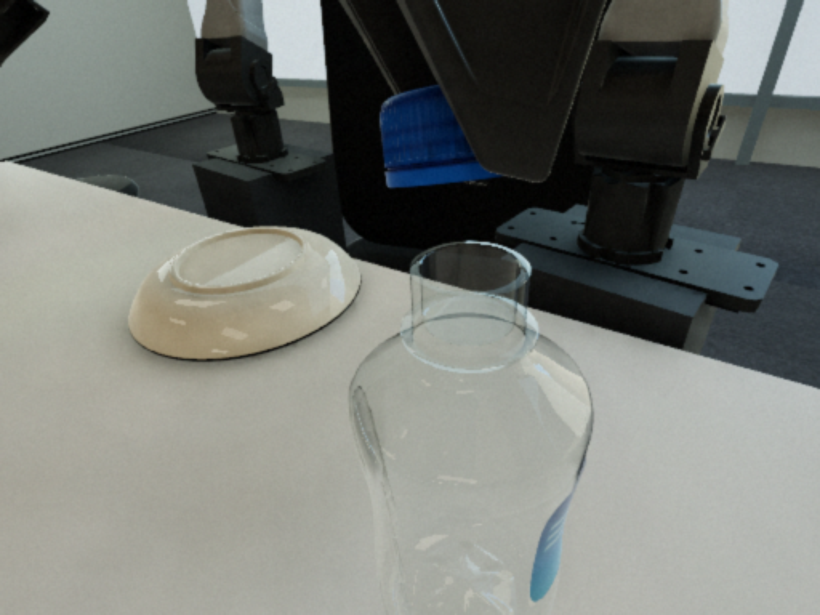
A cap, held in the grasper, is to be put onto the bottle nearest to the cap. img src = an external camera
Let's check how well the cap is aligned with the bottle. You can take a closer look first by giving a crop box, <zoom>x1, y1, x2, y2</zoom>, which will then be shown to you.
<zoom>270, 30, 580, 340</zoom>
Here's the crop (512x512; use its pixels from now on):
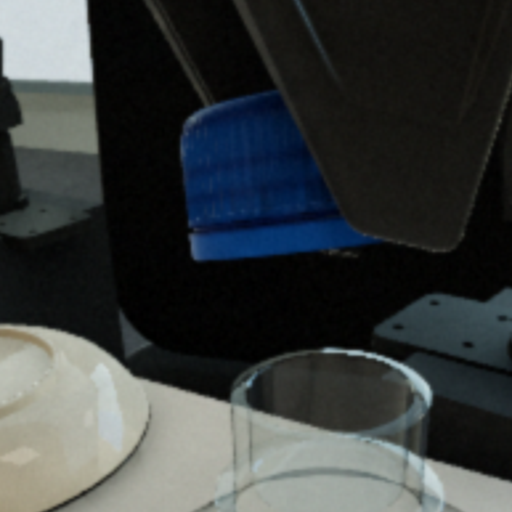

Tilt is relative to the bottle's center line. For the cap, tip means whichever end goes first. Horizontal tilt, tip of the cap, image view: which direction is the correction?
Left

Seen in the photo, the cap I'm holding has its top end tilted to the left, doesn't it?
Yes

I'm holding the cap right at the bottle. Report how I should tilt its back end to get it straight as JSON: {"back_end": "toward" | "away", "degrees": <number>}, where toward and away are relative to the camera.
{"back_end": "toward", "degrees": 16.1}

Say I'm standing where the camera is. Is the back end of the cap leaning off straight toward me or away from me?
Away

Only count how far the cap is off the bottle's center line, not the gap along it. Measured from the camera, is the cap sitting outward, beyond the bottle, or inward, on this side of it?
Outward
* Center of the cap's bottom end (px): (317, 245)
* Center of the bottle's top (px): (329, 389)
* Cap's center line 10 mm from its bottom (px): (311, 161)
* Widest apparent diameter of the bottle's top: 201 px
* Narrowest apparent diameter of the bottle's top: 96 px
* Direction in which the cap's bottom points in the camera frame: [0.11, 0.95, 0.28]

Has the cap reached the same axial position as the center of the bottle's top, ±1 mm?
No
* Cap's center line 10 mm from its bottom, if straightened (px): (318, 163)
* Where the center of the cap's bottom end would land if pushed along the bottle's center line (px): (317, 371)
